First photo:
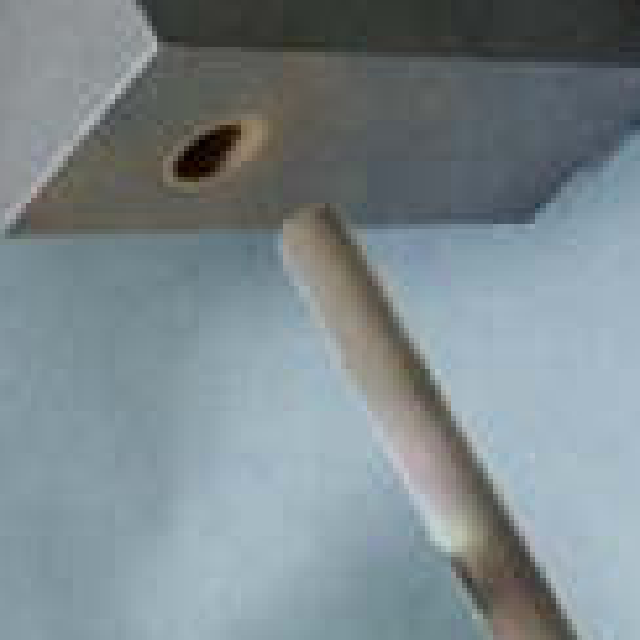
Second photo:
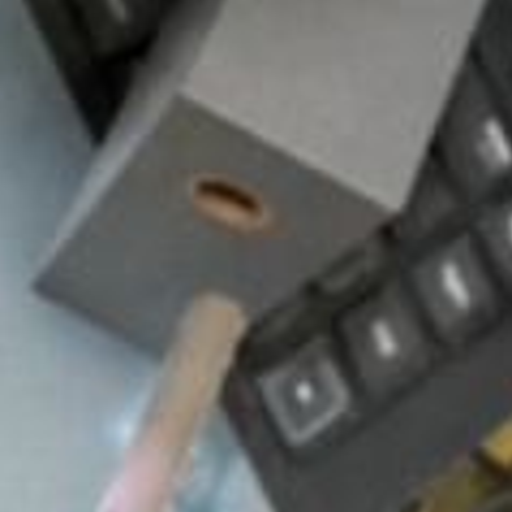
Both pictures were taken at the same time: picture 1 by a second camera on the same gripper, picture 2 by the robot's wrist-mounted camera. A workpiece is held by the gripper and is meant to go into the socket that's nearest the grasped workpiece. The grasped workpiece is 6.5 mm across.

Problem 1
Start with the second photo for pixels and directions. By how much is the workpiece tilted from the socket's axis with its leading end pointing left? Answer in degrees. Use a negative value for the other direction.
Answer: 0
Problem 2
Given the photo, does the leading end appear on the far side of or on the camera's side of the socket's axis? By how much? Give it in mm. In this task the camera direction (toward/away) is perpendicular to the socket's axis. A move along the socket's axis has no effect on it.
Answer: 1.7 mm to the far side
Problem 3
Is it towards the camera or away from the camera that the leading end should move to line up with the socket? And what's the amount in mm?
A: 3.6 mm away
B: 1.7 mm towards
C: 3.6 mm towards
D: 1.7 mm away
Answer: B
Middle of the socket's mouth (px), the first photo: [215, 151]
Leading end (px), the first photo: [305, 221]
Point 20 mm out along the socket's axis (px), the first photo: [312, 329]
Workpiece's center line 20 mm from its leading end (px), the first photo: [408, 408]
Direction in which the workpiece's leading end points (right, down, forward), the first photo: [-0.43, -0.70, 0.56]
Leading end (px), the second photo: [222, 304]
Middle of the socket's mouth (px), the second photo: [228, 202]
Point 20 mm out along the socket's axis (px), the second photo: [161, 348]
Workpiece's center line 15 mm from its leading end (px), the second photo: [172, 418]
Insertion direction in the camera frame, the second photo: [0.42, -0.79, 0.45]
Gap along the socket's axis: 11.4 mm
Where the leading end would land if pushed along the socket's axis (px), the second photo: [258, 223]
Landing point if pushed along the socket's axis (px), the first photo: [249, 121]
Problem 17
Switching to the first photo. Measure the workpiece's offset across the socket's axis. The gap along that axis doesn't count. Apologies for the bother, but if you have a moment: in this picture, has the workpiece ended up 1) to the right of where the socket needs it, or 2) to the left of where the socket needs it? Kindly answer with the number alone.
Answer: 1
